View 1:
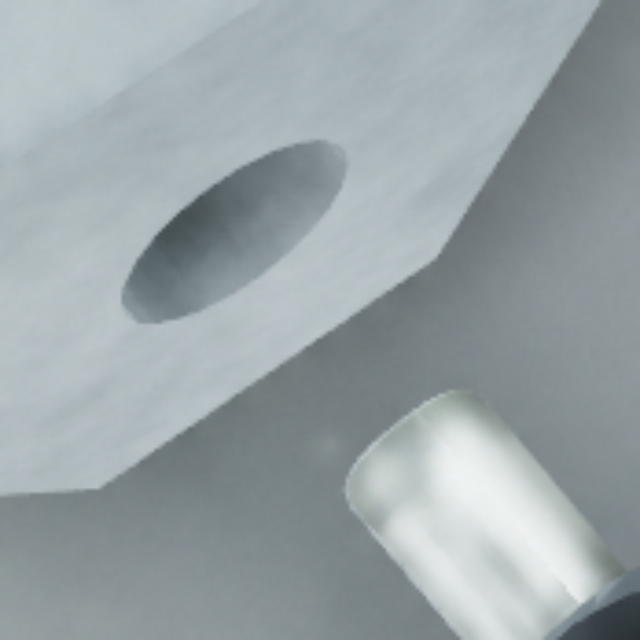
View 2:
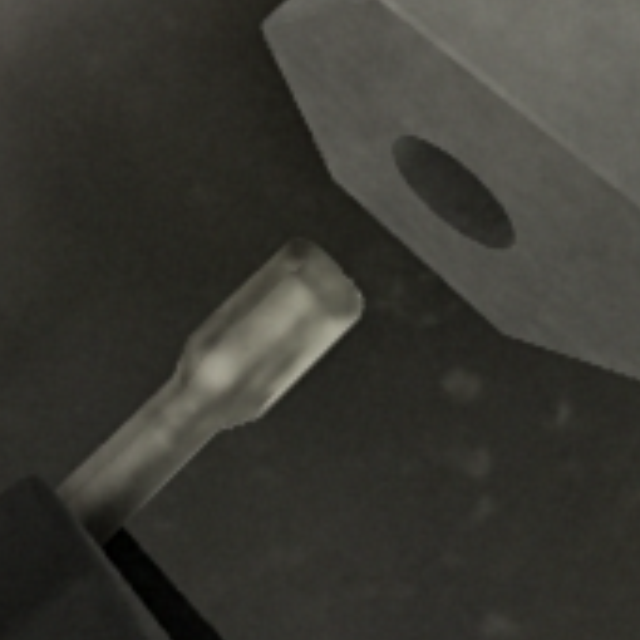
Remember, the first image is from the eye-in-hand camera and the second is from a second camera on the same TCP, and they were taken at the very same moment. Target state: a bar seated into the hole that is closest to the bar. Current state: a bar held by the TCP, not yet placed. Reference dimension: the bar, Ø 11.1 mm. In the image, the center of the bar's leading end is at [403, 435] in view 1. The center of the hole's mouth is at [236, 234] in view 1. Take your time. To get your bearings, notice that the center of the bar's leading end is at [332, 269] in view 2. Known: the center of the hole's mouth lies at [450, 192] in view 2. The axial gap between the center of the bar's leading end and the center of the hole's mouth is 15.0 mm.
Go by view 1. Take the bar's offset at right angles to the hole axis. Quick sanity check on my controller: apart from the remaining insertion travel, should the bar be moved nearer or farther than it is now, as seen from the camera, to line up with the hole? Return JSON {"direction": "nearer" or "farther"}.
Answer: {"direction": "nearer"}

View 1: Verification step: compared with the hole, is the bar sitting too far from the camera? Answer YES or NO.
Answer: YES

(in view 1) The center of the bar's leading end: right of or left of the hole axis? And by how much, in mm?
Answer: 0.4 mm right

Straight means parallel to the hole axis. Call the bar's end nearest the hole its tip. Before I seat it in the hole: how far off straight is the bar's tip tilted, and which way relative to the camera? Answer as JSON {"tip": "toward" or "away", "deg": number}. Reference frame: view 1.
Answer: {"tip": "toward", "deg": 4}
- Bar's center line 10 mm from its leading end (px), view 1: [503, 555]
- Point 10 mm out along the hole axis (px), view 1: [335, 358]
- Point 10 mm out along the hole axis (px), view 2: [391, 253]
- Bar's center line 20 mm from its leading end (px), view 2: [202, 396]
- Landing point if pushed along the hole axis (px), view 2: [419, 180]
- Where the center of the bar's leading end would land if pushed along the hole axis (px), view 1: [259, 253]
